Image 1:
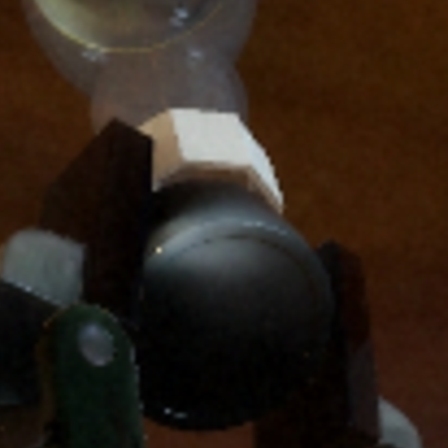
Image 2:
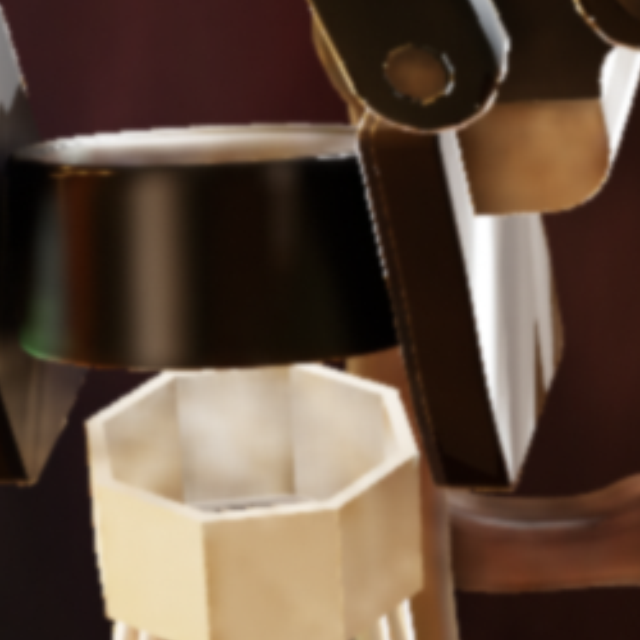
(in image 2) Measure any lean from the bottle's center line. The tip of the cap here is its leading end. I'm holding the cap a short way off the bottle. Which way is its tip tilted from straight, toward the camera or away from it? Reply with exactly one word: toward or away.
toward
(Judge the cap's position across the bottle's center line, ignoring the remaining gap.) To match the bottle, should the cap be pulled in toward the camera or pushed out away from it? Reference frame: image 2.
Pushed out
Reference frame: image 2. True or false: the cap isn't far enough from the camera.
True
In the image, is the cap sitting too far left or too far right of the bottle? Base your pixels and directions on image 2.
Left
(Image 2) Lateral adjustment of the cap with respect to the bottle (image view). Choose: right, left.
Right
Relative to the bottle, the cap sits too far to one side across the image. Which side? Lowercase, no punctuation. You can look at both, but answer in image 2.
left
